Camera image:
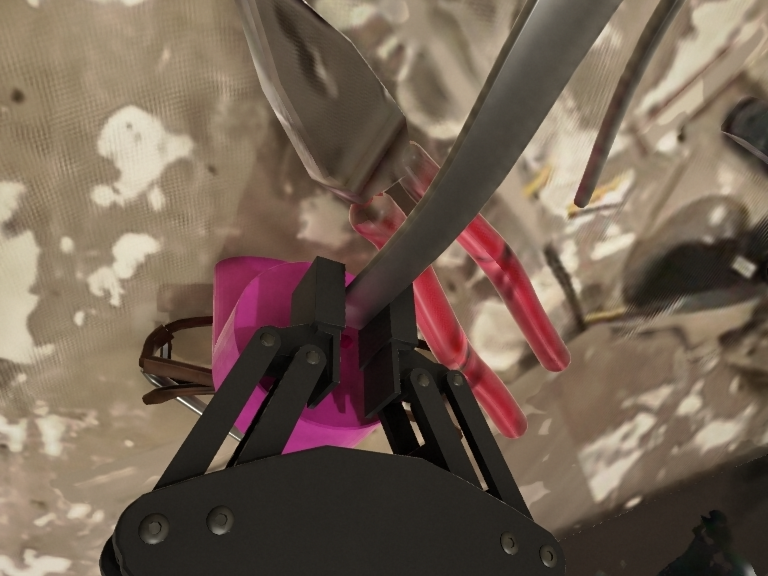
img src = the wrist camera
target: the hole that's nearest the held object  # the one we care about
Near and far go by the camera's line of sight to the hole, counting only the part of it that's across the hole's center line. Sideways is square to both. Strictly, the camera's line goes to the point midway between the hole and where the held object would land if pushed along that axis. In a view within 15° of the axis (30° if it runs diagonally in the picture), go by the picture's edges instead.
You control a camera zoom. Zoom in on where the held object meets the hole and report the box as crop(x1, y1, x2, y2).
crop(240, 210, 460, 430)
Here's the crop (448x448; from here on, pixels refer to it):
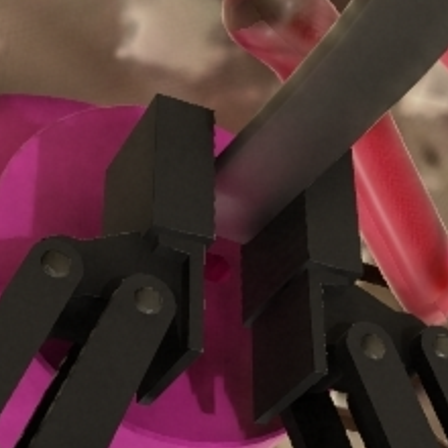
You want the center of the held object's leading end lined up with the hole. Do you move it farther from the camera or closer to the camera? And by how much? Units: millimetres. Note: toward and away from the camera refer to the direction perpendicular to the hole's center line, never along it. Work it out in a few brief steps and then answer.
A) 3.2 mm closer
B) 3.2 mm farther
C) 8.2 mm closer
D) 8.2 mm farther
Leading end at [210, 225], hole at [184, 259]
Gap along the axis ≈ 12.4 mm
Pushed straight in, it lands at [173, 272]
Its miss has a component of 17.2 px closer to the camera
Scale that way ≈ 5.41 px/mm
Offset = 17.2 / 5.41 = 3.2 mm
Final answer: B
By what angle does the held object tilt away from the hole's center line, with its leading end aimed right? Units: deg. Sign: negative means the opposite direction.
0
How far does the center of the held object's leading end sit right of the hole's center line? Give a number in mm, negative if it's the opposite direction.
-0.1
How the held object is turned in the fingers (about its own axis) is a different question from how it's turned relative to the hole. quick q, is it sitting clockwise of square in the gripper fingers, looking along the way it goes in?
yes
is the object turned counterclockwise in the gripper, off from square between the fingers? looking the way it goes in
no
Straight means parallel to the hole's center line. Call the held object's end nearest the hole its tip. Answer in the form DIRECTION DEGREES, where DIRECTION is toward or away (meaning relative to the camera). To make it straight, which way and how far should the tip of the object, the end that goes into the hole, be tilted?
toward 7
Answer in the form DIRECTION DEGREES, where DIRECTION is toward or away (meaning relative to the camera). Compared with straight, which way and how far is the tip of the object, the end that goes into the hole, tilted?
away 7
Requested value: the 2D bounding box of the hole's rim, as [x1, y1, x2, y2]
[137, 236, 230, 282]
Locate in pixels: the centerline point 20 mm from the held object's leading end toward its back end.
[270, 149]
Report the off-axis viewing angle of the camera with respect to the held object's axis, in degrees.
35
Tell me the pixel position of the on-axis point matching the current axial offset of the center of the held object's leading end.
[222, 212]
